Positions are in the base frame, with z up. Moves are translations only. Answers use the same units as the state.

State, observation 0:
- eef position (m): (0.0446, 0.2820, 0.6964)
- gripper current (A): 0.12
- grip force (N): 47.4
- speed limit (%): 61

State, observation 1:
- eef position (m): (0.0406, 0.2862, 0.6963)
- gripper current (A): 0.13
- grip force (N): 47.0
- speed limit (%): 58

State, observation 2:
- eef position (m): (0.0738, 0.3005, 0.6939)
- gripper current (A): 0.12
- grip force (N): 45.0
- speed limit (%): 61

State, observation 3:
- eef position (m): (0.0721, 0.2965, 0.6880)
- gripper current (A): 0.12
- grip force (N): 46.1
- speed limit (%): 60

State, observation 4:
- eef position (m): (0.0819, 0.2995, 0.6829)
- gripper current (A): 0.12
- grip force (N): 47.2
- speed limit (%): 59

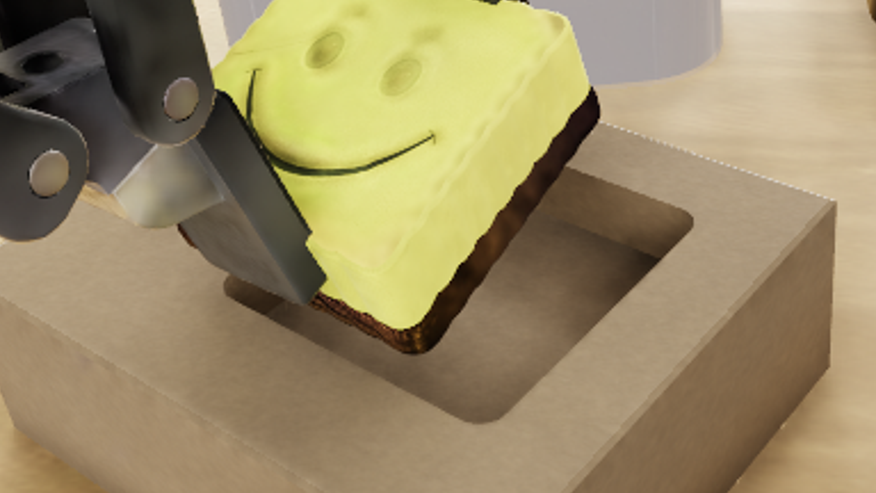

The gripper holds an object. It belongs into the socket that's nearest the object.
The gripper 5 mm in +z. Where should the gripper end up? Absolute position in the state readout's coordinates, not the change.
(0.0819, 0.2995, 0.6879)
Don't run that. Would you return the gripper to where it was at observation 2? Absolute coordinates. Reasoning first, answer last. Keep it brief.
Now at (0.0819, 0.2995, 0.6829)
Move by (-0.0081, 0.0010, 0.0110)
x: 0.0819 - 0.0081 = 0.0738
y: 0.2995 + 0.0010 = 0.3005
z: 0.6829 + 0.0110 = 0.6939
Answer: (0.0738, 0.3005, 0.6939)
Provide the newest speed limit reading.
59%
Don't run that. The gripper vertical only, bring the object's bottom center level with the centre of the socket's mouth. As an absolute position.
(0.0819, 0.2995, 0.6702)
